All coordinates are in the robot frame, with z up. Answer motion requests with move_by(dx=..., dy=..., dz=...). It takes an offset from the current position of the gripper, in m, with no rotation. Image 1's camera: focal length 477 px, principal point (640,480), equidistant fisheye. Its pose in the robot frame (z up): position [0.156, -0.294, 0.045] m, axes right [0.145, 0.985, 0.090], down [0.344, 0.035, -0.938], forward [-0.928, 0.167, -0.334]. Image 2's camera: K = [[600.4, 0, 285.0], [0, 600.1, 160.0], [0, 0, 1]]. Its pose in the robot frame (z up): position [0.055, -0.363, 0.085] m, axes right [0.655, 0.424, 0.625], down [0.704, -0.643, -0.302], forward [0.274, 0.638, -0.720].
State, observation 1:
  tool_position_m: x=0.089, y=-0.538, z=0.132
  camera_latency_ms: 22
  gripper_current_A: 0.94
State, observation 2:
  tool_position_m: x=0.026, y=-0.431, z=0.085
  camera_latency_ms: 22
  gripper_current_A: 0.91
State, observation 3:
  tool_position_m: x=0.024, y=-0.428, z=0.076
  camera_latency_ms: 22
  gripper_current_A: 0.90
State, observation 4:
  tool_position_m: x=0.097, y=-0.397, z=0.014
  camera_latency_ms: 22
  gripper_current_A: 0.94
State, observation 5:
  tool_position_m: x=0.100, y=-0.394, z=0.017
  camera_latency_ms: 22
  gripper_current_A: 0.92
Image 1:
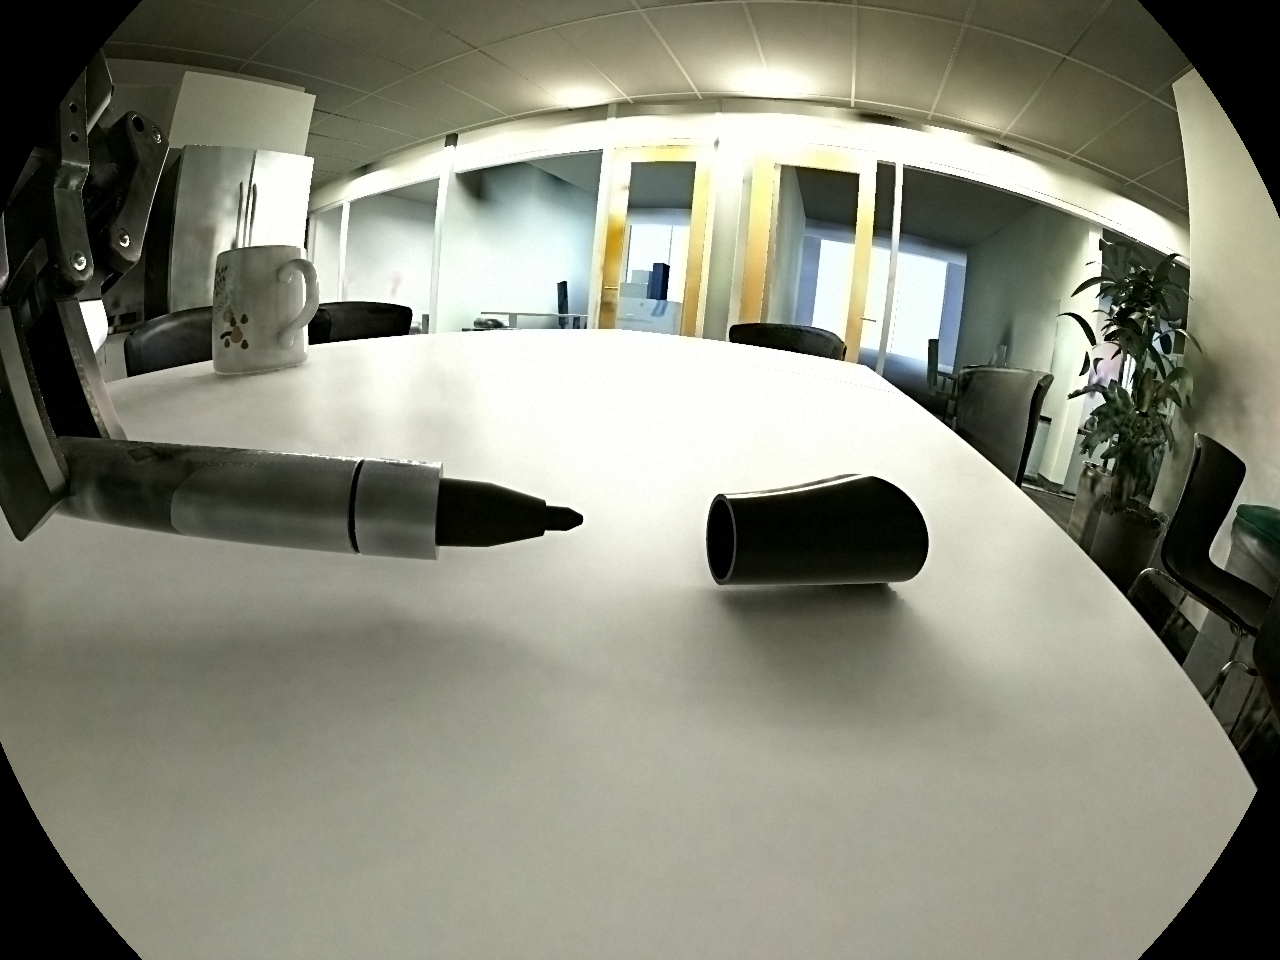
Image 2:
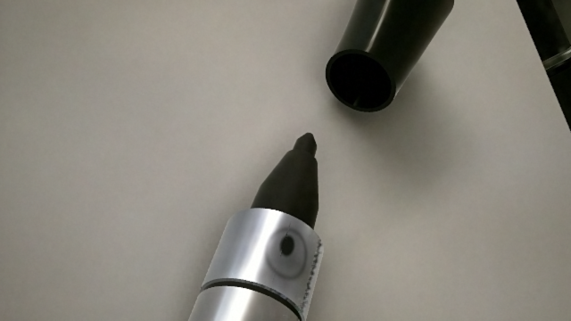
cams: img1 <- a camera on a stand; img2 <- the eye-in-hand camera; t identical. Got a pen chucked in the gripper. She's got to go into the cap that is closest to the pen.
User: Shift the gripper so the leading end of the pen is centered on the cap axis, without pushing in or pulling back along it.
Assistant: move_by(dx=0.004, dy=0.000, dz=-0.002)
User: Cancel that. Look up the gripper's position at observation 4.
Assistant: x=0.097, y=-0.397, z=0.014
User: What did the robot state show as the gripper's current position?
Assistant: x=0.100, y=-0.394, z=0.017
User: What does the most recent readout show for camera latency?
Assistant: 22 ms
